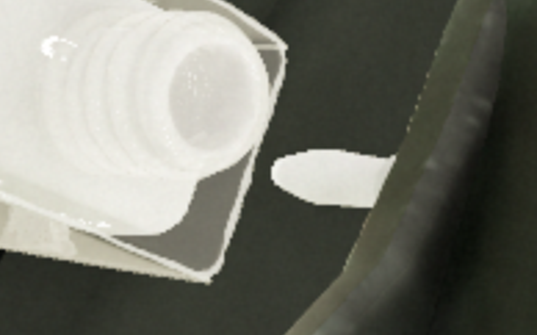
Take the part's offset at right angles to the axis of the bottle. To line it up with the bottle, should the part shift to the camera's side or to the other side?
the camera's side

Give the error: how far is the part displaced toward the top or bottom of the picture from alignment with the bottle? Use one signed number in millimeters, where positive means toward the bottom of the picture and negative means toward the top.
+4.8 mm

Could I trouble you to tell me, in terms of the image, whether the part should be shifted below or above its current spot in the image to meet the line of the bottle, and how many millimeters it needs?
Above, 4.8 mm
